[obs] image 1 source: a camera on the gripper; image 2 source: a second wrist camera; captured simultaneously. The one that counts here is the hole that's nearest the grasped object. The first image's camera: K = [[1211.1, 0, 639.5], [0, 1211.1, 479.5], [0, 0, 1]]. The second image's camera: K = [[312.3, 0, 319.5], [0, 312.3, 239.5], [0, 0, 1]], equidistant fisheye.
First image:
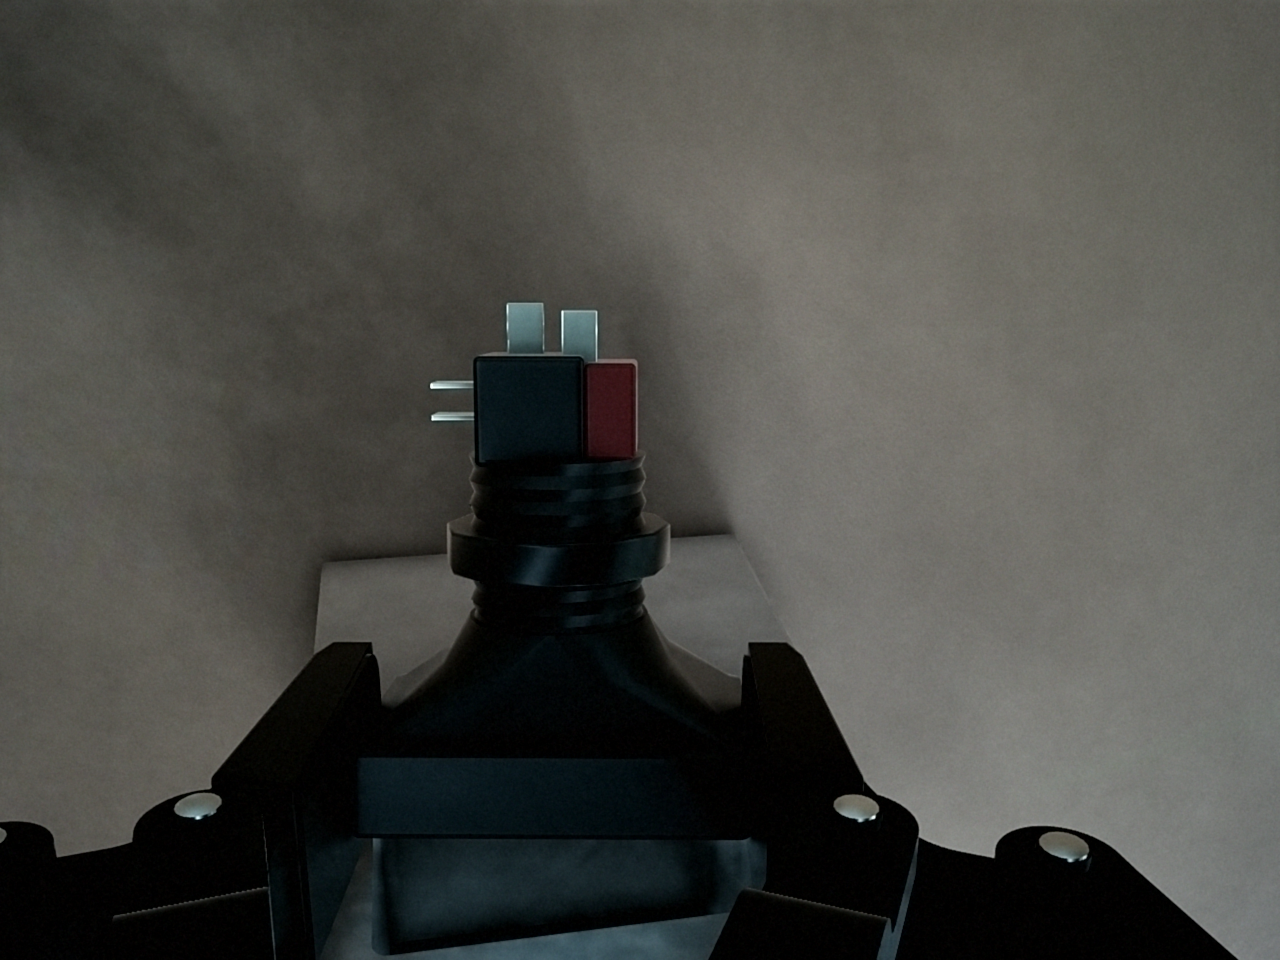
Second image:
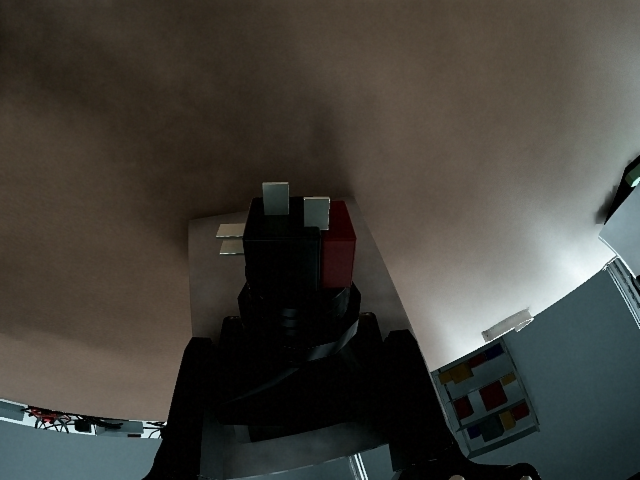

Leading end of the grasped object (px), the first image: (560, 786)
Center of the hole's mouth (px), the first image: (562, 833)
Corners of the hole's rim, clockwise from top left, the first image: (374, 769), (712, 736), (776, 906), (371, 957)
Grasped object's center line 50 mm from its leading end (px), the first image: (557, 418)
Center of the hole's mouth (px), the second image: (301, 380)
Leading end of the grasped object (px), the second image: (301, 376)
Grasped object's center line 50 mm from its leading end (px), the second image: (298, 249)
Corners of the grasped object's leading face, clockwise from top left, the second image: (229, 335), (370, 331), (390, 418), (217, 425)
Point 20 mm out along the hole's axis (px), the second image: (303, 367)
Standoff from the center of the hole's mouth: 9 mm
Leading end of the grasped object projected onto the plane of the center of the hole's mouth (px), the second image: (301, 382)
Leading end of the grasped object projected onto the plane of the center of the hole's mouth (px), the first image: (561, 835)
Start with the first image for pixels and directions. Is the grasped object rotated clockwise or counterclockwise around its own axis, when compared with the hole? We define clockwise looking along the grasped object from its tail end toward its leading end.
Clockwise
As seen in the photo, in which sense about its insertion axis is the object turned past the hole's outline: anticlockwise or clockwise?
clockwise
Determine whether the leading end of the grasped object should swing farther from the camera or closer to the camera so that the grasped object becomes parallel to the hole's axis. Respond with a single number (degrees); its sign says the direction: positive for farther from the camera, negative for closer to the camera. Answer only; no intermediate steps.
18
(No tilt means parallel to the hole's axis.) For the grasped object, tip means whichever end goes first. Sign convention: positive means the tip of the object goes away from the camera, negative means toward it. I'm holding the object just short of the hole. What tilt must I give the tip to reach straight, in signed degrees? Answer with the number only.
18
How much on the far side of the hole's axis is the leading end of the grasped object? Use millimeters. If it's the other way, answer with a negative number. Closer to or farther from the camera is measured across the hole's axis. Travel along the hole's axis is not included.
0
